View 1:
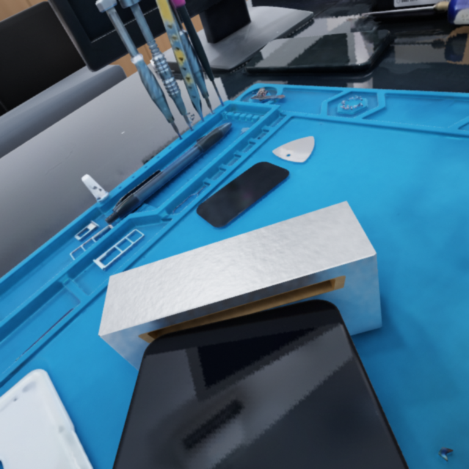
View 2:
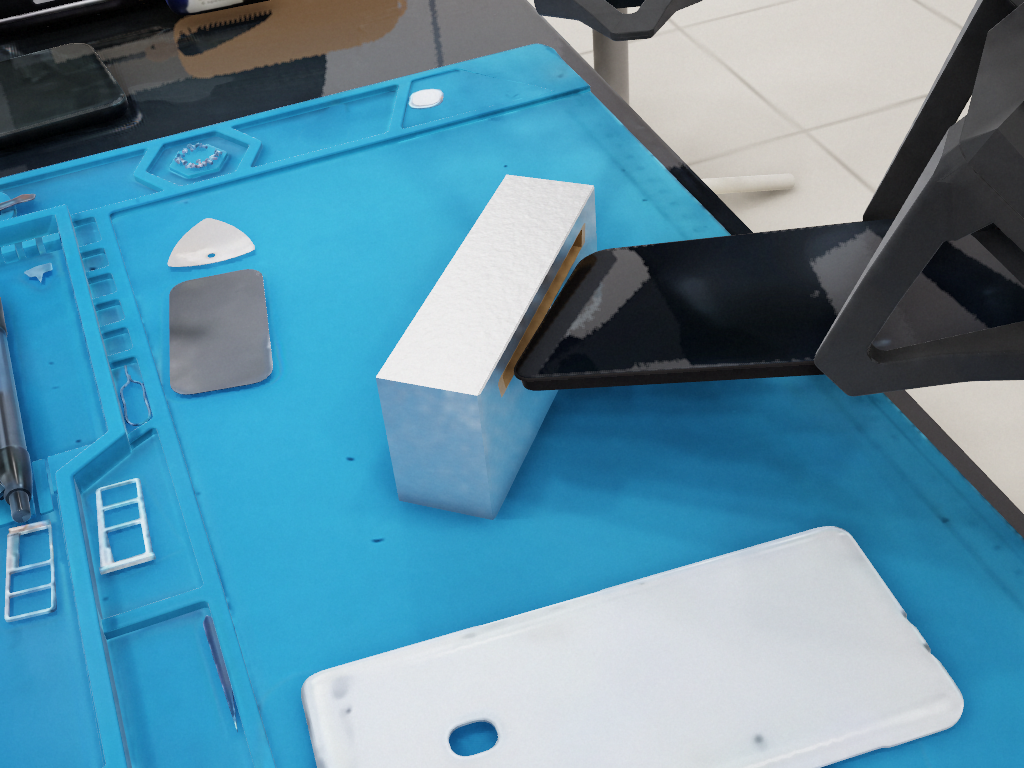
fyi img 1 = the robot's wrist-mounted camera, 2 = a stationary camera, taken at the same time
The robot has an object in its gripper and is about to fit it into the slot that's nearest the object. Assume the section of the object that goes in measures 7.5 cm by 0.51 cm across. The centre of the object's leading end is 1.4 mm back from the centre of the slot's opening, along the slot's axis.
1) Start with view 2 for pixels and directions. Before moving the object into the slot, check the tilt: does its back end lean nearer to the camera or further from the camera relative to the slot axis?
nearer
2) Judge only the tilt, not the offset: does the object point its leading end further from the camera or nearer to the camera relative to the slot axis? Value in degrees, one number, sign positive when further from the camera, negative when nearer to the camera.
+10
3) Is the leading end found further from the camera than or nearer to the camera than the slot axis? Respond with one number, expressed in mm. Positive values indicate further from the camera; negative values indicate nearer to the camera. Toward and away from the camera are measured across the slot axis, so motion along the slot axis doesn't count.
+1
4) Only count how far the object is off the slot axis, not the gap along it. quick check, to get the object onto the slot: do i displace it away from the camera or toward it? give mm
toward the camera, 1 mm
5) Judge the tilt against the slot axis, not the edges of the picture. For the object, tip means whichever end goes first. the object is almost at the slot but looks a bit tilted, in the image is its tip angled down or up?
its tip is angled down.
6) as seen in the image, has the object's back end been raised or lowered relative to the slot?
it's been raised.
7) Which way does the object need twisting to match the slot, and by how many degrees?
Counterclockwise, 4°
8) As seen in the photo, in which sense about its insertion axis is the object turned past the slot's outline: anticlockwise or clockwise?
clockwise
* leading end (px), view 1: (240, 320)
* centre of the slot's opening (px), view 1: (239, 311)
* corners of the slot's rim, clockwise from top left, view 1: (148, 332), (335, 278), (337, 288), (156, 340)
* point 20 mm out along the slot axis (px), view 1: (246, 358)
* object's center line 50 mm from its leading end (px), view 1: (245, 443)
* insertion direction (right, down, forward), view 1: [-0.11, -0.66, 0.74]
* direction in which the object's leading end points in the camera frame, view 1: [-0.02, -0.46, 0.89]
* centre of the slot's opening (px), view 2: (545, 305)
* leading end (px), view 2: (549, 317)
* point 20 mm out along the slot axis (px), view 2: (606, 314)
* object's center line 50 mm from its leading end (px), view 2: (700, 305)
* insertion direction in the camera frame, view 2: [-0.94, -0.16, 0.30]
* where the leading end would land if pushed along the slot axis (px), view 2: (544, 316)
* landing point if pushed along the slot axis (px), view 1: (239, 317)
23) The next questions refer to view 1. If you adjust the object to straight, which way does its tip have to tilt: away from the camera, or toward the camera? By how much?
Toward the camera, 15 degrees
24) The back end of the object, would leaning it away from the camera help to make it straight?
Yes
